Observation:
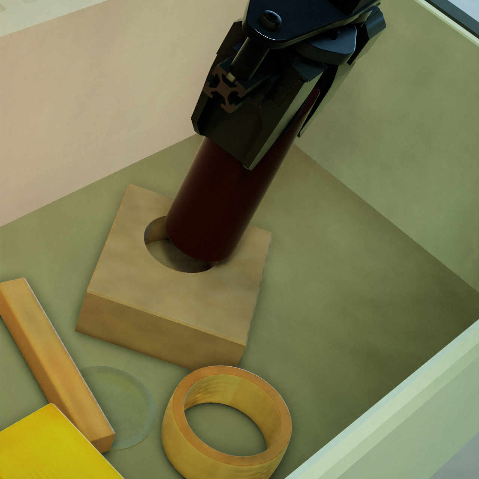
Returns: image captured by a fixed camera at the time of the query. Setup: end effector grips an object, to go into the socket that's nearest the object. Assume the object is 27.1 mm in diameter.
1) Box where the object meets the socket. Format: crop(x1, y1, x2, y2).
crop(90, 130, 290, 330)
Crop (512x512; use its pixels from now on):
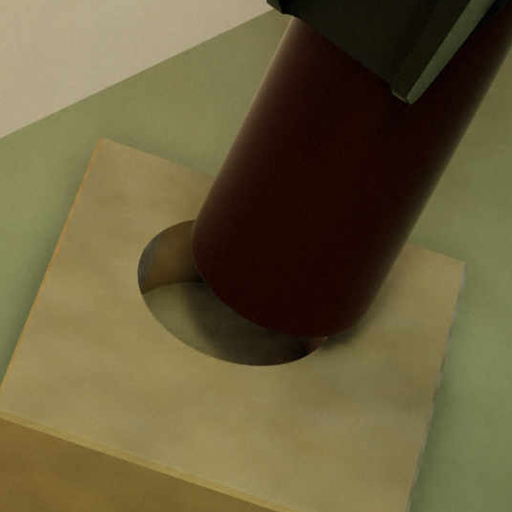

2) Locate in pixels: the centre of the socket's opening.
(237, 290)

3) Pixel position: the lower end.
(281, 267)

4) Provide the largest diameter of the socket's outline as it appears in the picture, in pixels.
205 px

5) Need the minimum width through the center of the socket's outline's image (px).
138 px

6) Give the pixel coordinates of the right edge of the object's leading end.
(370, 307)

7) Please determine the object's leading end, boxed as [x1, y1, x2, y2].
[188, 197, 372, 340]

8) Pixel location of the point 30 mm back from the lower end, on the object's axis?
(360, 113)

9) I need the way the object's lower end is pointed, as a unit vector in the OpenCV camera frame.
[-0.37, 0.68, 0.64]

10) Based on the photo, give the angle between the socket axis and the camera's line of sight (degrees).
47°

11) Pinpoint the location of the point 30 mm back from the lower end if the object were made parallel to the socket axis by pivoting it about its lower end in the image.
(340, 109)

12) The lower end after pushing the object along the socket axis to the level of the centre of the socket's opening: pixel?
(271, 294)

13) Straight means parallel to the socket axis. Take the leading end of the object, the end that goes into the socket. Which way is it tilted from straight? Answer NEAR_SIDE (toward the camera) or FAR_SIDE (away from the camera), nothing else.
NEAR_SIDE

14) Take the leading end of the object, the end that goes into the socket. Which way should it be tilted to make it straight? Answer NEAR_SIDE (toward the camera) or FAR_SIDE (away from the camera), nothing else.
FAR_SIDE

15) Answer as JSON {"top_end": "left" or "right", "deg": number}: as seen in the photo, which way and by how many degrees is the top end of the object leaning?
{"top_end": "right", "deg": 5}

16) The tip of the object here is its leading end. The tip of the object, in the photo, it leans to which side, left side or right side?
left

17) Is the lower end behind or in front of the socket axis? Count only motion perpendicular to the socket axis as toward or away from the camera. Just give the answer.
behind
